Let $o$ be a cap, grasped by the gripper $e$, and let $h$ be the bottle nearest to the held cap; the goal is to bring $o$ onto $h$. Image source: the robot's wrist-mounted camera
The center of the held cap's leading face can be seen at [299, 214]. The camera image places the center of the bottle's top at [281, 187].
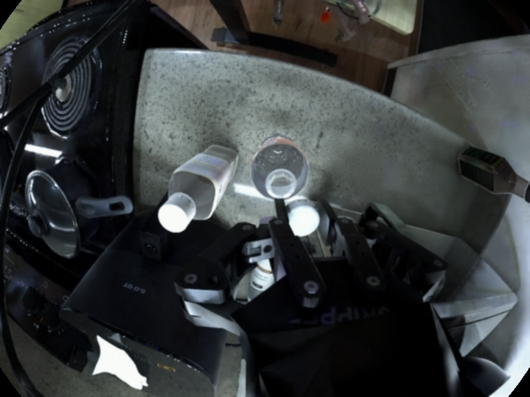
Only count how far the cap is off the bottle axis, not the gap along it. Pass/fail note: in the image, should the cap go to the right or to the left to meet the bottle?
To the left

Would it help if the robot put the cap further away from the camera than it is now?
No

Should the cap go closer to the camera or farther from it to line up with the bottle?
Closer

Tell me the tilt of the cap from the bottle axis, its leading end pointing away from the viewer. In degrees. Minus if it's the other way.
-3.2

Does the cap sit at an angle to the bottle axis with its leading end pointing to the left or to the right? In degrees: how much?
left, 2.6°

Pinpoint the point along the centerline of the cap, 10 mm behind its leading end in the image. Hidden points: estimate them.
[302, 221]

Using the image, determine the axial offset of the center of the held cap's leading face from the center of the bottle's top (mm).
28 mm

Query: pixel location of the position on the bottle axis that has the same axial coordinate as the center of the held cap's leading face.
[282, 200]

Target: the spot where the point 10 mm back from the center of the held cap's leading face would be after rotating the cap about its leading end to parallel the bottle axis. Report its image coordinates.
[301, 220]

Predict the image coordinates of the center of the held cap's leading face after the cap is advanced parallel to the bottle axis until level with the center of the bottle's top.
[296, 199]
